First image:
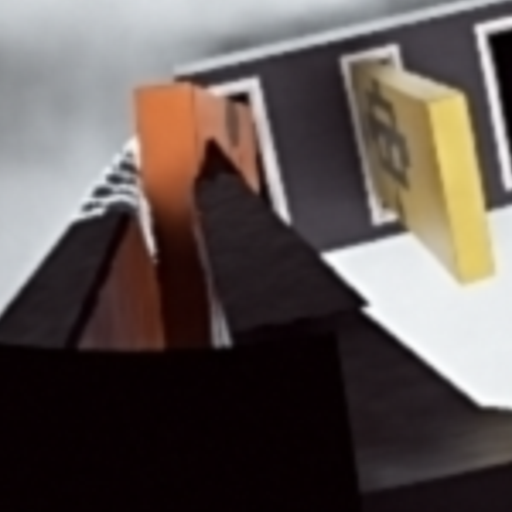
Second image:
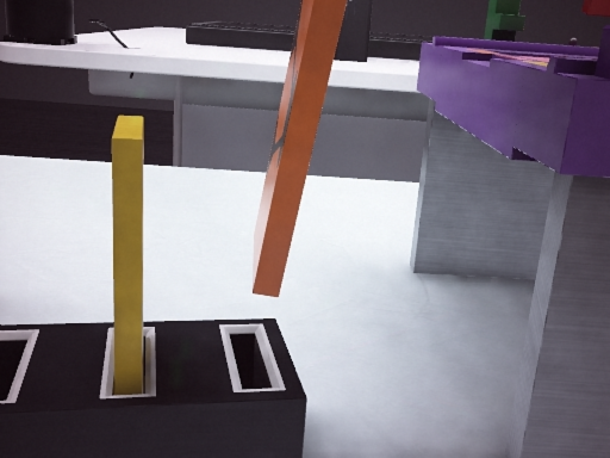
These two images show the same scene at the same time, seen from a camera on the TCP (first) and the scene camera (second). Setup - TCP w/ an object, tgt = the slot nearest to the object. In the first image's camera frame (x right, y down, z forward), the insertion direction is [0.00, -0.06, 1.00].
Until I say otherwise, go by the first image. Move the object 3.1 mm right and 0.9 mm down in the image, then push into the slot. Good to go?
Not yet. Swing the object's tail end 8° right and 9° down in the image, pivoting on its leading end. Roll it 7° counterclockwise, as seen from its tail end. Then make that move, and slide it straight in.
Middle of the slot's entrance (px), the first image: (247, 168)
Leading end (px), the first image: (241, 189)
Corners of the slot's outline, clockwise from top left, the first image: (208, 95), (252, 85), (285, 238), (242, 248)
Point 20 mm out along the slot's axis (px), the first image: (253, 185)
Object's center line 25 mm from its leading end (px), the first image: (230, 196)
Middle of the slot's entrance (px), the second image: (249, 354)
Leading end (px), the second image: (265, 264)
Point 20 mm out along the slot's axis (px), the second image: (252, 291)
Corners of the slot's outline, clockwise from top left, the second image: (225, 327), (258, 326), (278, 387), (239, 388)
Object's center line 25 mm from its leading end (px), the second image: (282, 182)
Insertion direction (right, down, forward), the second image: [-0.07, 0.95, 0.29]
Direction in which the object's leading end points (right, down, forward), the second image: [-0.21, 0.88, 0.43]
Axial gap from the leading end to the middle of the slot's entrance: 28.9 mm
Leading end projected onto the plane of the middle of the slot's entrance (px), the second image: (260, 357)
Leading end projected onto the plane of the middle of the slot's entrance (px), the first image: (234, 164)
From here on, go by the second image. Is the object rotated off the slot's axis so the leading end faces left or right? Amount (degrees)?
Left, 8°
